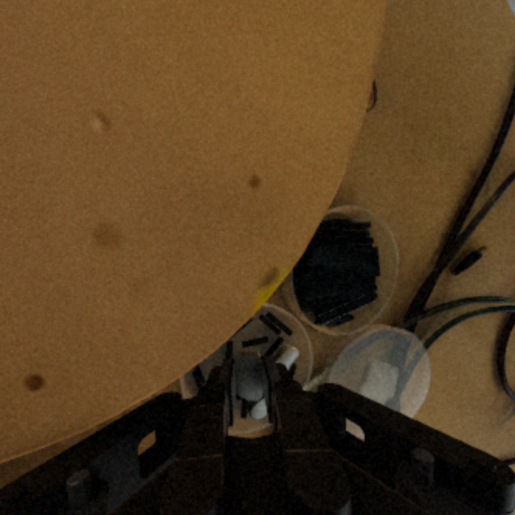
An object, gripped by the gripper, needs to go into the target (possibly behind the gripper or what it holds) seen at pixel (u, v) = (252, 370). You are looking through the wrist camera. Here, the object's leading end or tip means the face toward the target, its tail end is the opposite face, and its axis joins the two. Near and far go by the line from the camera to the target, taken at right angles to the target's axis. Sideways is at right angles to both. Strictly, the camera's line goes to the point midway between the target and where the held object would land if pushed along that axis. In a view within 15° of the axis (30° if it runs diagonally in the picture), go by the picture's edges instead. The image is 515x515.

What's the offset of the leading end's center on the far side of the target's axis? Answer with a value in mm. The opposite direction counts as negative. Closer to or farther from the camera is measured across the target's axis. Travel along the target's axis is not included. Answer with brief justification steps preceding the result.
Leading end at (248, 372), target at (252, 370)
Gap along the axis ≈ 3.4 mm
Pushed straight in, it lands at (246, 370)
Its miss has a component of 3.8 px closer to the camera
Scale that way ≈ 1.33 px/mm
Offset = 3.8 / 1.33 = 2.9 mm
=> -2.9

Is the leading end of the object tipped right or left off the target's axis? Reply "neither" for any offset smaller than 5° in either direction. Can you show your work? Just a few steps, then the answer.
Leading end at (248, 372)
10 mm back along its center line: (248, 379)
If it were straight, that would be at (253, 380)
The difference has a component of 3.3 px left
At about 1.7 px/mm, that's 3.3 / 1.7 = 1.9 mm
Its tail end leans asin(1.9 / 10) = 11° that way, so its leading end points right
=> right

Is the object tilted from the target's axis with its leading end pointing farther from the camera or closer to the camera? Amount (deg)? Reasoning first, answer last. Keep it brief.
Leading end at (248, 372)
10 mm back along its center line: (248, 379)
If it were straight, that would be at (253, 380)
The difference has a component of 3.0 px closer to the camera
At about 1.44 px/mm, that's 3.0 / 1.44 = 2.1 mm
Its tail end leans asin(2.1 / 10) = 12° that way, so its leading end points farther from the camera
=> farther, 12°

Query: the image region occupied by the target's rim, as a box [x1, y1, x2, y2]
[183, 306, 310, 431]

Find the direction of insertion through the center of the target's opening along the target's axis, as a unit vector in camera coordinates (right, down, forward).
[-0.31, -0.16, 0.94]

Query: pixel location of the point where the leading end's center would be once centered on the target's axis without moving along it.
(254, 373)
